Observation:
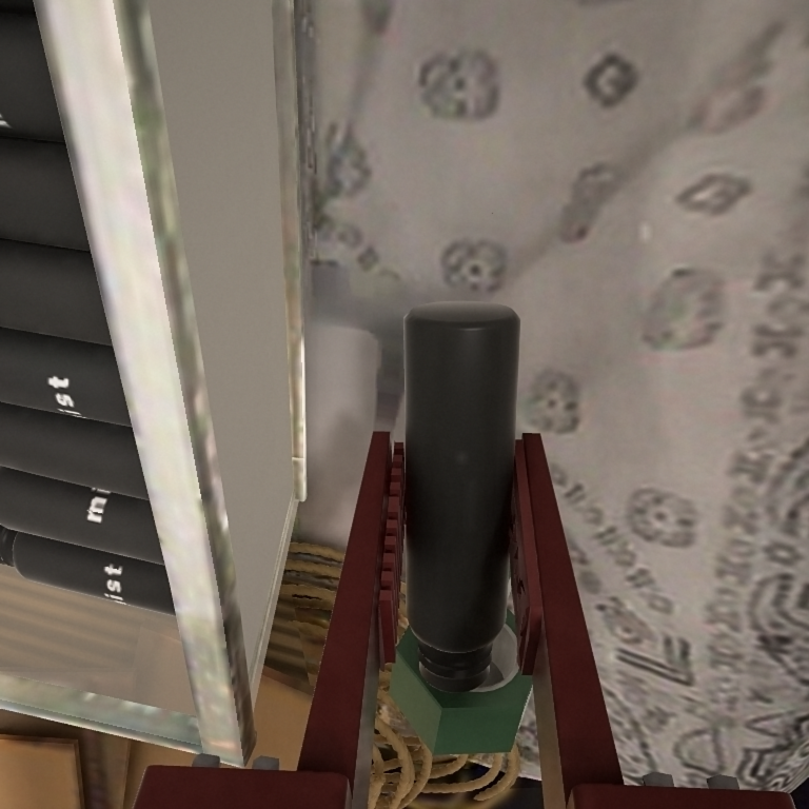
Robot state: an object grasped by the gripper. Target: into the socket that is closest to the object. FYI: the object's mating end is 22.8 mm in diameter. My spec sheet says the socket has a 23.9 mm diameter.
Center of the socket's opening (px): (471, 647)
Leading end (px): (454, 669)
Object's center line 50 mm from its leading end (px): (457, 479)
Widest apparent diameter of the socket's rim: 93 px
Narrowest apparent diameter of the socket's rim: 74 px
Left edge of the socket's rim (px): (426, 635)
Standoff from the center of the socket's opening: 8.1 mm
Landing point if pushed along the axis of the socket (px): (450, 690)
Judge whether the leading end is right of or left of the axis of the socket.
Left
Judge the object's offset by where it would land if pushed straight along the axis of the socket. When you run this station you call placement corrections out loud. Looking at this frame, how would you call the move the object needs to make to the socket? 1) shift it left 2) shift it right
2
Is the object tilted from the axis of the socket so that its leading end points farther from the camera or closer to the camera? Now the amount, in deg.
Closer, 12°
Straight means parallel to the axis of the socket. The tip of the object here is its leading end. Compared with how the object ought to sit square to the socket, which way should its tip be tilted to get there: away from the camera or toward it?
Away from the camera
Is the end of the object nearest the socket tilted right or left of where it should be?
right
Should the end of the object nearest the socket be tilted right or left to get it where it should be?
left
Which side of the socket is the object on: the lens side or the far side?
the lens side
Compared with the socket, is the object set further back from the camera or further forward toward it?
Further forward
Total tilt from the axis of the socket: 15°
